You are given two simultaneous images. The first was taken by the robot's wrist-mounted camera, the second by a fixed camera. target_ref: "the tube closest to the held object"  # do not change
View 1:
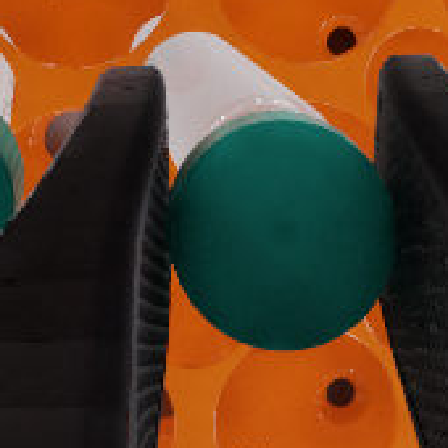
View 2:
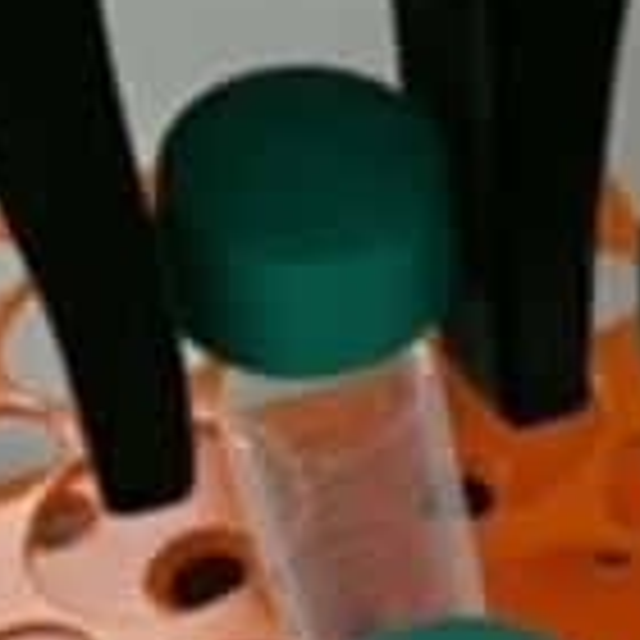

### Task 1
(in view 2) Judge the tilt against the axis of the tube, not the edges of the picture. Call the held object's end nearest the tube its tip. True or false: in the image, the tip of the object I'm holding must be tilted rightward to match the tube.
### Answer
True

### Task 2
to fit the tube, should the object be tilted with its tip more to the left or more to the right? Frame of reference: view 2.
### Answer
right

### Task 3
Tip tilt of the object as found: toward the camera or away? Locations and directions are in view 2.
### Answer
As found, the tip is tilted 10° away from the camera.

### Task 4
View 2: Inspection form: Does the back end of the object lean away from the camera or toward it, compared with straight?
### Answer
The back end leans 10° toward the camera.

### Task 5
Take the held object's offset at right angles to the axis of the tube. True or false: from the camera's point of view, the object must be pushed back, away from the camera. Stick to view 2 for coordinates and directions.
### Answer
False

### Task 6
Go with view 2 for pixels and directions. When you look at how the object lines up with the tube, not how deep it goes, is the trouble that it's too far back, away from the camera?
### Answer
Yes

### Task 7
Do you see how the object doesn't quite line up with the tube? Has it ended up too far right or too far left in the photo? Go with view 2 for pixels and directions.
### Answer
It's ended up too far right.

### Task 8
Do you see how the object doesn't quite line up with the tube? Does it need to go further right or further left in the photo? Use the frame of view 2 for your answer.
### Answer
It needs to go further left.
